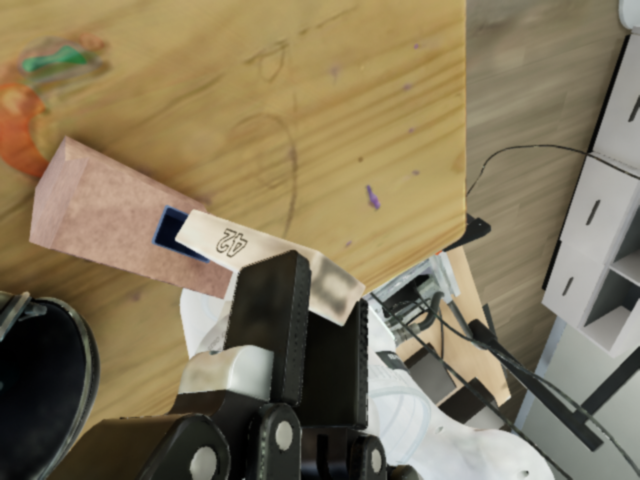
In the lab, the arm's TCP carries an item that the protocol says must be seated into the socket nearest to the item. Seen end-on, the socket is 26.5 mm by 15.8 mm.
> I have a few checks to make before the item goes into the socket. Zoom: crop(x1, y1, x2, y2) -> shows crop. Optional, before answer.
crop(90, 100, 400, 410)
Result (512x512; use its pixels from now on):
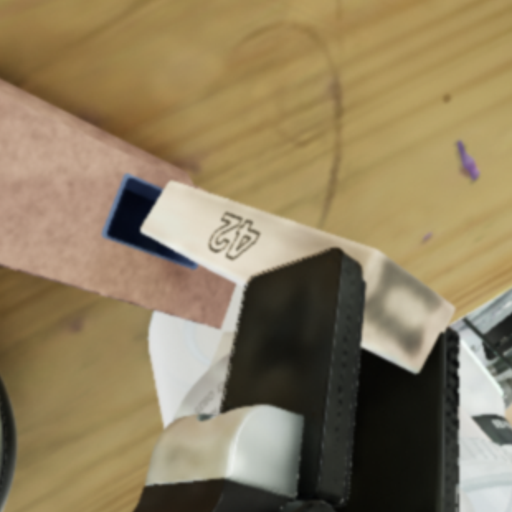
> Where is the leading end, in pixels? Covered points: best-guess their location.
(194, 228)
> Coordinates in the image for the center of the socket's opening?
(162, 223)
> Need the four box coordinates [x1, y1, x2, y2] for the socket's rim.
[105, 176, 212, 267]
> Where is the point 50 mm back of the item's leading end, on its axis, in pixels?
(314, 279)
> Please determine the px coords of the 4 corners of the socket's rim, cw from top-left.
(128, 176), (212, 213), (193, 267), (105, 235)
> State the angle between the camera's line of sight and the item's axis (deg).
30 degrees
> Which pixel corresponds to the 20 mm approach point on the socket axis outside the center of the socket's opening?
(204, 230)
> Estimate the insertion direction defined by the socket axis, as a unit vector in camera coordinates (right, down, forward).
[-0.73, -0.09, 0.68]
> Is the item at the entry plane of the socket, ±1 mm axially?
No
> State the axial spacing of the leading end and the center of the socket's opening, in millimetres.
15.2 mm
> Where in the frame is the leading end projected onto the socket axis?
(193, 228)
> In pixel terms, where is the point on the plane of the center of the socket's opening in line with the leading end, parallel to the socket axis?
(163, 223)
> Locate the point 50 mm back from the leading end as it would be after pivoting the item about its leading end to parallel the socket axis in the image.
(330, 249)
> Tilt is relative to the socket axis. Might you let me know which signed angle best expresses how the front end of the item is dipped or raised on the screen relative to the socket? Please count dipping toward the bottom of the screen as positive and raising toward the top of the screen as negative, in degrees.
-7°
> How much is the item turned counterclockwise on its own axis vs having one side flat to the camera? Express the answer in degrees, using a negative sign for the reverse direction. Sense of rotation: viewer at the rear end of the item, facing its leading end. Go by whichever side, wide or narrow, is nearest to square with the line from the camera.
-7
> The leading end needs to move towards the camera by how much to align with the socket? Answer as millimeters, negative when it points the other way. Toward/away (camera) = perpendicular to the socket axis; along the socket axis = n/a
0.2
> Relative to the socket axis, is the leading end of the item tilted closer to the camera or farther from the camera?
Farther
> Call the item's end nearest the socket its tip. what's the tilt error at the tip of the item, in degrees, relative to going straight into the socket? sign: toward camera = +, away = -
-3°
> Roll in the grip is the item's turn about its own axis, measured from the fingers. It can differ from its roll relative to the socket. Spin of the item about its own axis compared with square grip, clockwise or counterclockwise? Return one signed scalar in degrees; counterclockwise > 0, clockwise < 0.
1
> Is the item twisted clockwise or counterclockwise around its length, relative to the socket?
Clockwise
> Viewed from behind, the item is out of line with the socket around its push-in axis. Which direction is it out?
Clockwise
